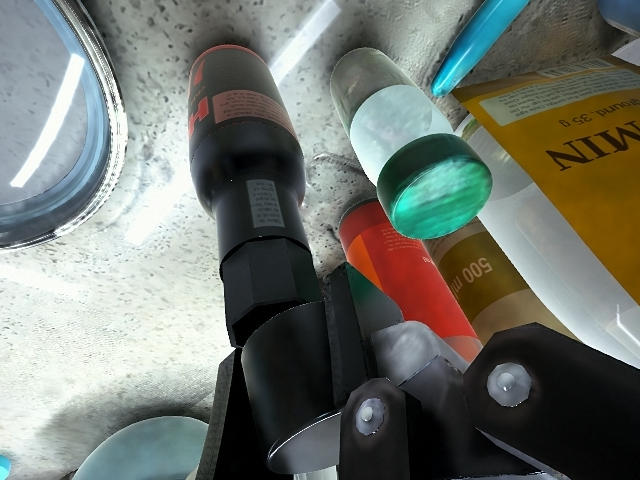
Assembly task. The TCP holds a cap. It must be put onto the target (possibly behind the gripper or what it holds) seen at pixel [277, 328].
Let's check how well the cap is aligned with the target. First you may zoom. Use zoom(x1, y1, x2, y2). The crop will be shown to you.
zoom(180, 150, 510, 480)
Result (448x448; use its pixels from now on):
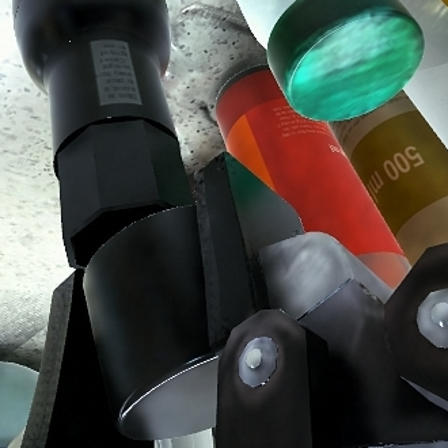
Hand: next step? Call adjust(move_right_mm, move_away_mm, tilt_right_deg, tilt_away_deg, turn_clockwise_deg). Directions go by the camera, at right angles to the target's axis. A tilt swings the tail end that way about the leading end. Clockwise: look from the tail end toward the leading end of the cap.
adjust(-6.8, 4.1, -5, 2, 0)
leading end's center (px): (171, 262)
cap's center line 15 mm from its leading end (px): (195, 336)
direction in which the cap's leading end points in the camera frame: [-0.30, -0.66, 0.69]
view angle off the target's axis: 58 deg
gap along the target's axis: 8.7 mm
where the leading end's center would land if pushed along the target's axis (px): (162, 224)
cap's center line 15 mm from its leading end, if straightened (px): (187, 339)
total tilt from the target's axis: 5 deg
